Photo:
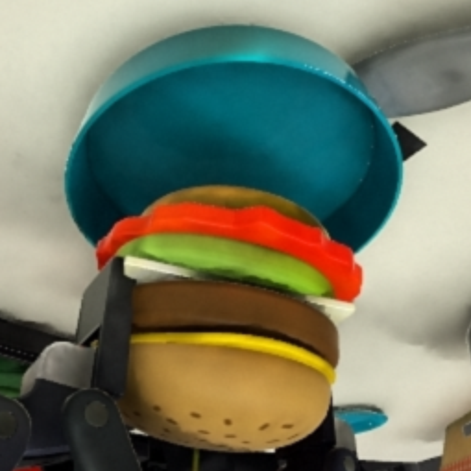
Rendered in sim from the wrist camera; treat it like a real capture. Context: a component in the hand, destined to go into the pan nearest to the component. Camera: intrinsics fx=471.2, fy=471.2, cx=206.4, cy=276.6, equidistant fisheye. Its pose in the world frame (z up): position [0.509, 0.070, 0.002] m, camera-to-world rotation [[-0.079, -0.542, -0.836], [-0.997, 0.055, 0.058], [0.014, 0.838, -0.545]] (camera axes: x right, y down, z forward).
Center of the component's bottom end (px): [234, 238]
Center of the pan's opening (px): [235, 204]
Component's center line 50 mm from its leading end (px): [214, 395]
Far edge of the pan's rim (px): [240, 290]
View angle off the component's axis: 60°
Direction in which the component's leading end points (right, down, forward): [0.13, -0.90, 0.42]
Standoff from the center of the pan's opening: 14 mm
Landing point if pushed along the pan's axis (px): [232, 204]

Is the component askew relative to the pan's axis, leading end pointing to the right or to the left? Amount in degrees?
Right, 9°

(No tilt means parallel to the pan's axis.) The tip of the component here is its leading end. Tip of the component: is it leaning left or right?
Right.

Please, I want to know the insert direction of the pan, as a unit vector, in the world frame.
[0.00, 0.00, -1.00]

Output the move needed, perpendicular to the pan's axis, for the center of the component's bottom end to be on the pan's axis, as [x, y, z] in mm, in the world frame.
[-0.1, -1.3, 0.0]

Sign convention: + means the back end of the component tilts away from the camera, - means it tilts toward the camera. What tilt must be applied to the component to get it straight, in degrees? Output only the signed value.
-7

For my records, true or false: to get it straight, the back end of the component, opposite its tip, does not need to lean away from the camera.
True
